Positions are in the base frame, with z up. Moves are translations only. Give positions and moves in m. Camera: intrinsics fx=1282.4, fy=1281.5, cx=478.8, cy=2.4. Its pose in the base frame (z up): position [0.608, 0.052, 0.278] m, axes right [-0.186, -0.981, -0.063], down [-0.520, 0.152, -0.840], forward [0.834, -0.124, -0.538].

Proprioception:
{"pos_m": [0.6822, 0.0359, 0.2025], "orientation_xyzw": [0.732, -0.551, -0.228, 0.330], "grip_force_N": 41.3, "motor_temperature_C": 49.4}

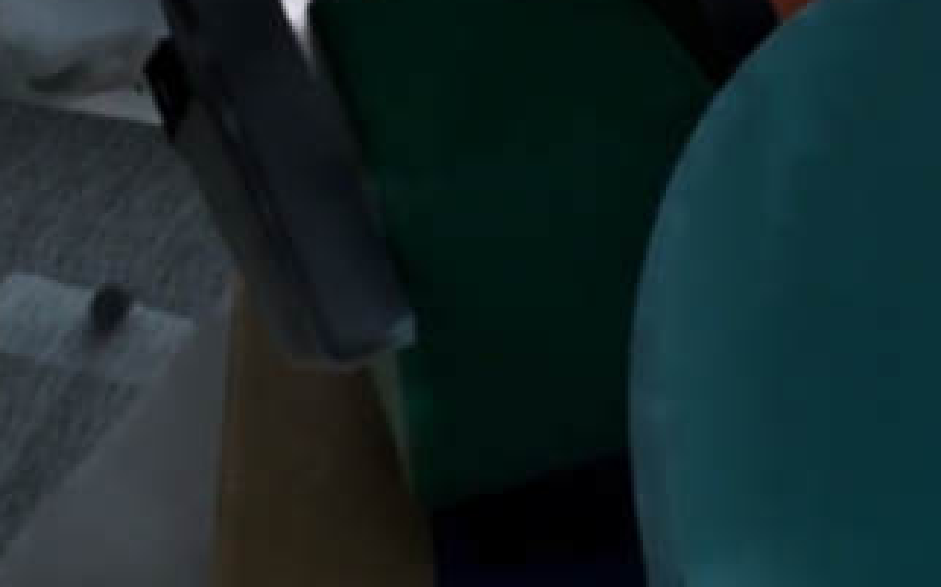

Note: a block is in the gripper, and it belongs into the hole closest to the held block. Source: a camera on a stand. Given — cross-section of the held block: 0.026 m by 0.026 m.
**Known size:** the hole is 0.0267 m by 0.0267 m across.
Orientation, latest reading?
[0.732, -0.551, -0.228, 0.330]
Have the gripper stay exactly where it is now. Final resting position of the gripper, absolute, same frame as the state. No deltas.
[0.6822, 0.0359, 0.2025]
